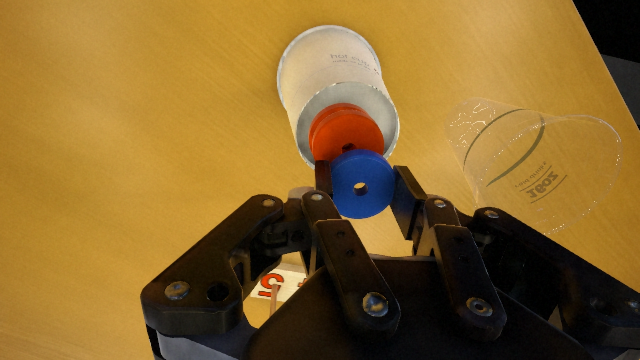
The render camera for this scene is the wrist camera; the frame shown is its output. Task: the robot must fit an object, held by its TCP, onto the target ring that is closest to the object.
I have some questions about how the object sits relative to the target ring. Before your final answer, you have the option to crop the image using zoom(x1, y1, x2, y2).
zoom(260, 70, 480, 290)
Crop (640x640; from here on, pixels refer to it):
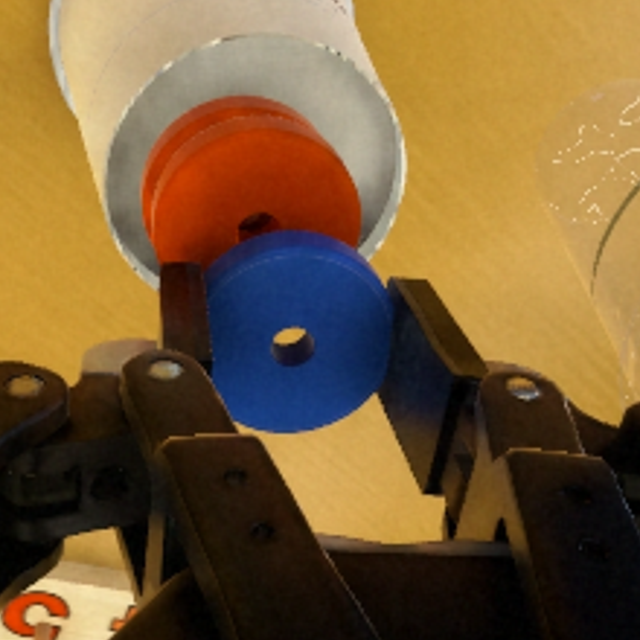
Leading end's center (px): (285,322)
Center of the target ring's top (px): (259,233)
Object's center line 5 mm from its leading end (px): (289,334)
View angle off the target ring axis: 28°
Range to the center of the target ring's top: 16.8 cm
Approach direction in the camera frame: [-0.07, -0.52, 0.85]
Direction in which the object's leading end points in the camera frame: [-0.03, -0.45, 0.89]
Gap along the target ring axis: 3 mm
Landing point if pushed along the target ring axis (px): (282,313)
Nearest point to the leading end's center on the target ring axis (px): (261,241)
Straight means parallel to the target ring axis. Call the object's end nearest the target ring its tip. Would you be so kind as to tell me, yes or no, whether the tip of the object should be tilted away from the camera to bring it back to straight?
No
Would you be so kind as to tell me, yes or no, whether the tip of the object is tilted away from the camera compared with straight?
Yes
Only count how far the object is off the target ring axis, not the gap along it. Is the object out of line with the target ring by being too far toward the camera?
No
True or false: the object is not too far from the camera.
False
